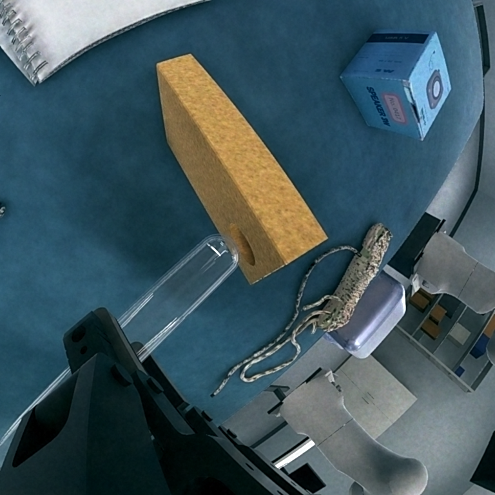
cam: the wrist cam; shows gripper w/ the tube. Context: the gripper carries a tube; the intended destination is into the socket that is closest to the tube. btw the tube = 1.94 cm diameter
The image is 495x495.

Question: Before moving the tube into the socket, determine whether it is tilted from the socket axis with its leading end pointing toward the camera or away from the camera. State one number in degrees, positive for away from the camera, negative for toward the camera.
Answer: 14

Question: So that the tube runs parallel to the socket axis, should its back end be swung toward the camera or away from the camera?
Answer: Away

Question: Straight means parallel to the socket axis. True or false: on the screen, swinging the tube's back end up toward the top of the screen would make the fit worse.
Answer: False

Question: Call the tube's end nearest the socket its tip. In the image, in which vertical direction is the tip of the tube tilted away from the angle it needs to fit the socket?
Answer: Up

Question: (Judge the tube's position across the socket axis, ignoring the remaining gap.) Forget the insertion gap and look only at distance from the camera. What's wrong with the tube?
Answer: Too far from the camera.

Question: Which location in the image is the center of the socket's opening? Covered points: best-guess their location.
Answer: (241, 244)

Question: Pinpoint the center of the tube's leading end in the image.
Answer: (232, 242)

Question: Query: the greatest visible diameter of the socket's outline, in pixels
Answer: 48 px

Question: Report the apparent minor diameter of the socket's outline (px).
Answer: 12 px

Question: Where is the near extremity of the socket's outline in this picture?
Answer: (248, 241)

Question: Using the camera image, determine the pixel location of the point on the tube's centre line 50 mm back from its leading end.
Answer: (151, 319)

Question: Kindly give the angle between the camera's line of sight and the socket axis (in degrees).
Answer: 75 degrees

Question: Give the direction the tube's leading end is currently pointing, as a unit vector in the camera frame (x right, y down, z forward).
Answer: [0.63, -0.62, 0.47]

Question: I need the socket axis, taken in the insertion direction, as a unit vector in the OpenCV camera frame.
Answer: [0.84, -0.47, 0.26]

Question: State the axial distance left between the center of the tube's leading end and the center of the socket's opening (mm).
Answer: 2 mm

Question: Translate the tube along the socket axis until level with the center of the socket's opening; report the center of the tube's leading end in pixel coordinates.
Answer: (236, 240)

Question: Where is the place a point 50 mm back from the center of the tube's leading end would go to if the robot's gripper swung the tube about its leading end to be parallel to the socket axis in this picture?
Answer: (136, 295)
